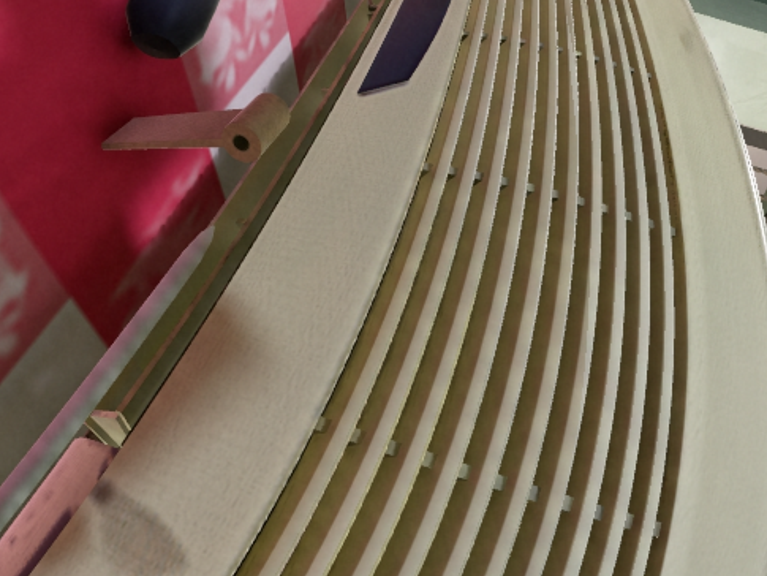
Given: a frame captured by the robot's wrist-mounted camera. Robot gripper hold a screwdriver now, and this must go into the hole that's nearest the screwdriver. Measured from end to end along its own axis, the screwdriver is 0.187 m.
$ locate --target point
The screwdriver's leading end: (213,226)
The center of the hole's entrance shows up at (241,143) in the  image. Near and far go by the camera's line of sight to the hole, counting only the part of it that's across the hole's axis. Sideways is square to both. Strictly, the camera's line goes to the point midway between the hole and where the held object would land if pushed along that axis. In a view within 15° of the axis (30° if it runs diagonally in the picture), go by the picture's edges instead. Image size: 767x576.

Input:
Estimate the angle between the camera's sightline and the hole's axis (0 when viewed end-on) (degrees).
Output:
42.8
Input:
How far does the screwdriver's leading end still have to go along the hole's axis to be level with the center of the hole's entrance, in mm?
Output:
28.0 mm
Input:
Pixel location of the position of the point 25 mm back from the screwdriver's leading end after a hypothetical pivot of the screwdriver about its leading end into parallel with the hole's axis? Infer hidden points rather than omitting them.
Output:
(155,293)
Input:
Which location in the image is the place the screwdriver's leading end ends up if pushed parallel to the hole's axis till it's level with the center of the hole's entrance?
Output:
(263,167)
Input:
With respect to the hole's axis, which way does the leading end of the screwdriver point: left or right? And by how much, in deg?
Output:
3.1° left
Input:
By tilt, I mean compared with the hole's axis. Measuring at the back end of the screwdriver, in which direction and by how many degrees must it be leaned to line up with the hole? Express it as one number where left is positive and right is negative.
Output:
+3.1°
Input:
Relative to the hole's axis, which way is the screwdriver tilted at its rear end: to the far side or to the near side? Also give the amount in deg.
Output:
6.5° to the near side
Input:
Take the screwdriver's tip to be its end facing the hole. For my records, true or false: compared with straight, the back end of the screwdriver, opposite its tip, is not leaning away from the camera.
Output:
True
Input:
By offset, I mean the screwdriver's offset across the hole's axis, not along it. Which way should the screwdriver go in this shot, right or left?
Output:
It should go left.
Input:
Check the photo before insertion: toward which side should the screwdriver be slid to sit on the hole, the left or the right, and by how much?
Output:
The left, 9.3 mm
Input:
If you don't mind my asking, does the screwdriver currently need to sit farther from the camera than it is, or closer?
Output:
closer
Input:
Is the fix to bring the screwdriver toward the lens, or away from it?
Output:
Toward the lens, 1.0 mm.
